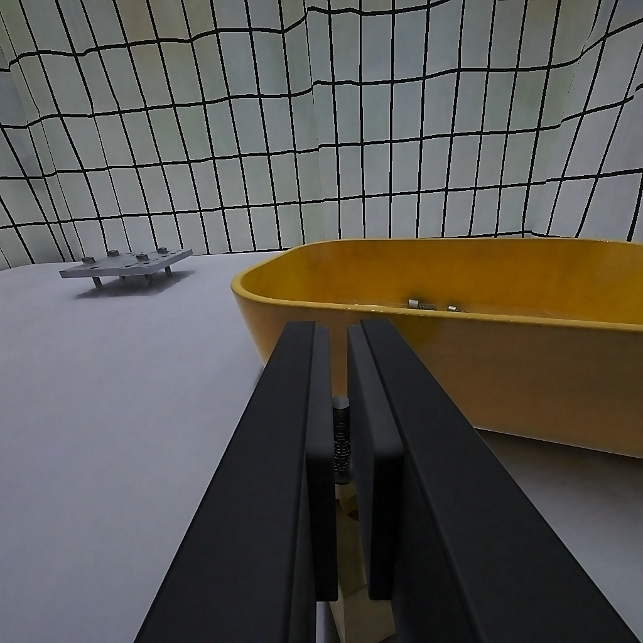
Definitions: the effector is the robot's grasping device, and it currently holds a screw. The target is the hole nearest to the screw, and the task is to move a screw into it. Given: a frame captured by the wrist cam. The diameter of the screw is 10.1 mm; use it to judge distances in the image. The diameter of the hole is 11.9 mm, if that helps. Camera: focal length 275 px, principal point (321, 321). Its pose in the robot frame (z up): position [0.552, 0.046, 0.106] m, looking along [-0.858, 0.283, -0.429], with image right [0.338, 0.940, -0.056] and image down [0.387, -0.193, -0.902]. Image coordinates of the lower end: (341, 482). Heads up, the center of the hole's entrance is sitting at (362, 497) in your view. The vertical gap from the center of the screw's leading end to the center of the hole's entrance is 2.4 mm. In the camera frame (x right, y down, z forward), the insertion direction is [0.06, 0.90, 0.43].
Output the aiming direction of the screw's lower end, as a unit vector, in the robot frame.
[0.06, -0.04, -1.00]

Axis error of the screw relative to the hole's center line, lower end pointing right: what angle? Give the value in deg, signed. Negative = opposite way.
-1

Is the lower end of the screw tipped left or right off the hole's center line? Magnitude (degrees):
1° left

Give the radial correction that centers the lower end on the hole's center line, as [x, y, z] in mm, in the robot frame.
[4.1, 4.0, 0.0]

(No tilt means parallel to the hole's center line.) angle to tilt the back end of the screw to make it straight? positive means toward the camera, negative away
+4°

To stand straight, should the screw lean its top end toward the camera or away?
toward

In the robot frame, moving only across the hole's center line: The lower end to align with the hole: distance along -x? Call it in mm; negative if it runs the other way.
-4.1

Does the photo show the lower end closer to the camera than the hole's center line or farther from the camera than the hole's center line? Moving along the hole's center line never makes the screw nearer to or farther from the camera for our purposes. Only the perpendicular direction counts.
Farther

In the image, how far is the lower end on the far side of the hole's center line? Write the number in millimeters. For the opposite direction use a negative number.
+2.0

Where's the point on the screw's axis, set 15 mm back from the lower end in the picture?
(340, 438)

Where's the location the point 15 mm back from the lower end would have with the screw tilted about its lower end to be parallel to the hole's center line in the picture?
(339, 442)

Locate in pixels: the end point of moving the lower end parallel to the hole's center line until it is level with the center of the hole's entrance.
(341, 488)
